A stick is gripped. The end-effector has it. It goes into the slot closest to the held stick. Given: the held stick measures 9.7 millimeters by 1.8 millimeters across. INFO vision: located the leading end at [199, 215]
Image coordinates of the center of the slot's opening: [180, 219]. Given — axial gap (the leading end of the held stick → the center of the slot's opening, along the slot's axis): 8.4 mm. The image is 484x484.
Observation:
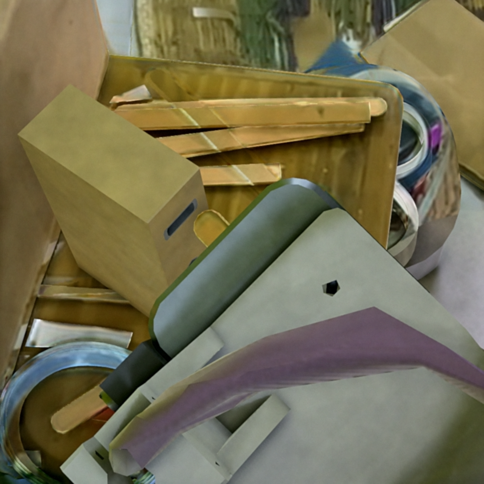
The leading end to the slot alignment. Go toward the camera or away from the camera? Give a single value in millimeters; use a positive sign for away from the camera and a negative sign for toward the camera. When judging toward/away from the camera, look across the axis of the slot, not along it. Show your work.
Leading end at [199, 215], slot at [180, 219]
Gap along the axis ≈ 8.4 mm
Pushed straight in, it lands at [178, 201]
Its miss has a component of 12.3 px toward the camera
Scale that way ≈ 1.4 px/mm
Offset = 12.3 / 1.4 = 8.8 mm
Answer: 8.8
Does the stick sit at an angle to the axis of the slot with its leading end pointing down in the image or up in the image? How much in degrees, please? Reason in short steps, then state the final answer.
Leading end at [199, 215]
10 mm back along its center line: [220, 237]
If it were straight, that would be at [224, 232]
The difference has a component of 6.8 px down in the image
At about 3.36 px/mm, that's 6.8 / 3.36 = 2.0 mm
Its tail end leans asin(2.0 / 10) = 12° that way, so its leading end points up in the image
Answer: Up, 12°
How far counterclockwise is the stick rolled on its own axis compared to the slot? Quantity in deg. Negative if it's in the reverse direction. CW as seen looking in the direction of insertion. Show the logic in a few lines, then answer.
Across its leading end, its midline runs from [191, 223] to [206, 206]
Matched to the slot, that would run from [190, 222] to [207, 208]
So it's rolled about 26° counterclockwise
Answer: 26
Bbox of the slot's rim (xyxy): [166, 201, 194, 237]
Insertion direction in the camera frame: [-0.77, -0.51, 0.37]
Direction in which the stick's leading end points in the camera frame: [-0.65, -0.68, 0.34]
